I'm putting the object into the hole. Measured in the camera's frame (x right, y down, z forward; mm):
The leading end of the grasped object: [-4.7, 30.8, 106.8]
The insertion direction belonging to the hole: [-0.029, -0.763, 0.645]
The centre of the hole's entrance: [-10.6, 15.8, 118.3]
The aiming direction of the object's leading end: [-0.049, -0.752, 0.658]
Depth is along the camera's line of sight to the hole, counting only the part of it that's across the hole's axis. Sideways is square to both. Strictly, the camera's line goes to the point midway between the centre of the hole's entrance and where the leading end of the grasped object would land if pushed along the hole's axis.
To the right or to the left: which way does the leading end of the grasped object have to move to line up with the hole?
Left
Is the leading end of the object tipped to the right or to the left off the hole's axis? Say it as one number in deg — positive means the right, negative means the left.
-1.1
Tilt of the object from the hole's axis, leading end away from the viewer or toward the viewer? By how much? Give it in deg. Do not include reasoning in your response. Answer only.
1.1° away
